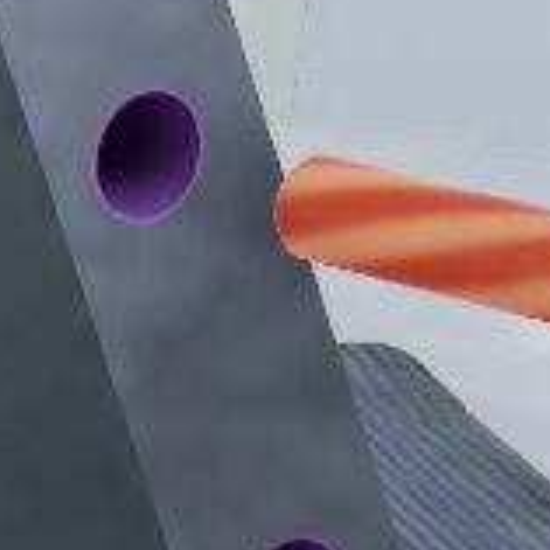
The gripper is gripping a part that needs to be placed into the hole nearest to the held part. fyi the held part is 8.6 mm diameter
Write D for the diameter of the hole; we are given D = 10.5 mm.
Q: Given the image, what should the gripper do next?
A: Swing the part's back end 3° toward the bottom of the picture, pivoting on its leading end. Shift the part 4.9 mm to the near side. Then push it straight in.
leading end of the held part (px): [313, 206]
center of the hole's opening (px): [148, 155]
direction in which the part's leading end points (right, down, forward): [-0.59, -0.18, 0.78]
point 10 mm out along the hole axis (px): [225, 181]
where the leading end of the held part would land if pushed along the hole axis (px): [193, 165]
